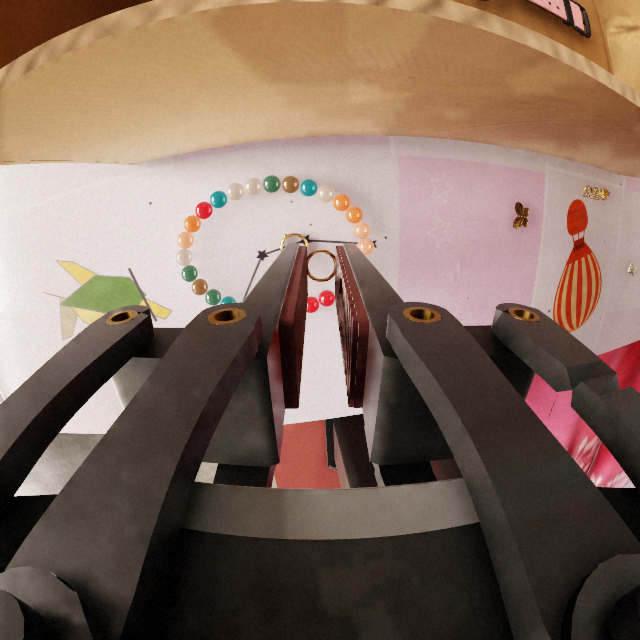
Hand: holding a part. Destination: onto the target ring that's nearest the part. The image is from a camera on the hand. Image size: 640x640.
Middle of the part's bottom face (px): [322, 265]
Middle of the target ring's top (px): [293, 246]
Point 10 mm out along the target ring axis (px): [295, 250]
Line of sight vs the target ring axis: 11°
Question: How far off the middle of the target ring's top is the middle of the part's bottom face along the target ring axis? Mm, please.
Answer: Hard to tell from nearly end-on: roughly 15 to 30 mm. A side view would help.
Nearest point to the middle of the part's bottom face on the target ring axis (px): [296, 256]
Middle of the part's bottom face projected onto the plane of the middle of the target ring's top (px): [315, 253]
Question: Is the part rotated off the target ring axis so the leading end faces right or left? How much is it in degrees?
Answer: Unclear from this view: somewhere between 11° left and 31° right. A closer look or another angle would help.
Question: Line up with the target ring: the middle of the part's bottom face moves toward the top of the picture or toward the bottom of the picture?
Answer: Up
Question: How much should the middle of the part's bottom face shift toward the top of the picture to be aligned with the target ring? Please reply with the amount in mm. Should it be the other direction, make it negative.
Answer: 3.8
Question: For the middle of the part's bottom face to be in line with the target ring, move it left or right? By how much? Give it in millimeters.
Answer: Left, 9.7 mm
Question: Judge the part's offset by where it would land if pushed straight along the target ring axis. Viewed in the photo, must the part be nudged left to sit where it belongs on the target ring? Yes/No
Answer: Yes
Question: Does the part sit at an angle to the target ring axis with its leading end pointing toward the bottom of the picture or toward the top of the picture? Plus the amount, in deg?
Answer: Unclear from this view: probably between 11° up and 31° down. A closer look or another angle would help.
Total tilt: 16°
